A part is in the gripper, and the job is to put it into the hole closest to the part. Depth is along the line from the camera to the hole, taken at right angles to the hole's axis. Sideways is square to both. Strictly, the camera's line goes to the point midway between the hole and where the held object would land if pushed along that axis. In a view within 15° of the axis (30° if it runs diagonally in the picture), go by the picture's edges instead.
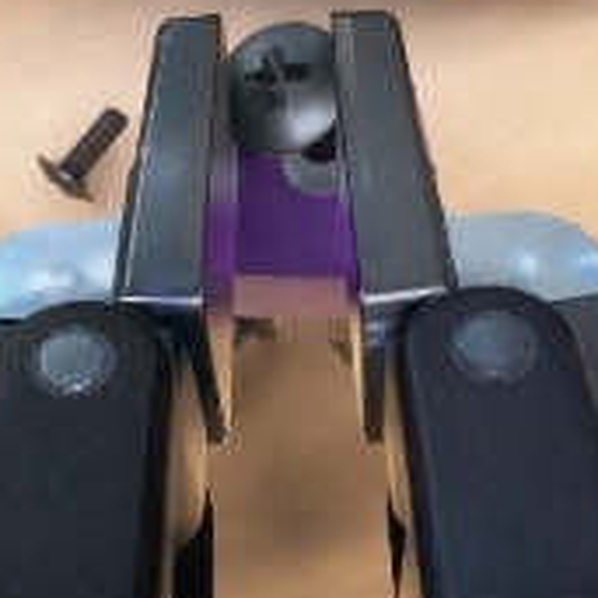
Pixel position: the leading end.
[327, 143]

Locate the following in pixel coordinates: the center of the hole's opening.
[322, 155]

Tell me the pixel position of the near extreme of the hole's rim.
[339, 187]

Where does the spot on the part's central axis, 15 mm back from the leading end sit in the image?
[285, 91]

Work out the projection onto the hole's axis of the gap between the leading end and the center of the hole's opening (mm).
18.0 mm

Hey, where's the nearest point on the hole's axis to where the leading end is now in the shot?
[294, 100]

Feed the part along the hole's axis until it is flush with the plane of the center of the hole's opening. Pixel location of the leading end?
[352, 193]

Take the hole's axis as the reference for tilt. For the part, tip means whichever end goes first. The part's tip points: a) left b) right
b

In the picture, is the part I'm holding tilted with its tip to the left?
No

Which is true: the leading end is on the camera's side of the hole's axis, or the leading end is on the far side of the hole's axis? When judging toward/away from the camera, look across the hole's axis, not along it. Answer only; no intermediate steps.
camera's side

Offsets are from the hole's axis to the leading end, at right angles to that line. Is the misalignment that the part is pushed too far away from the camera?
No
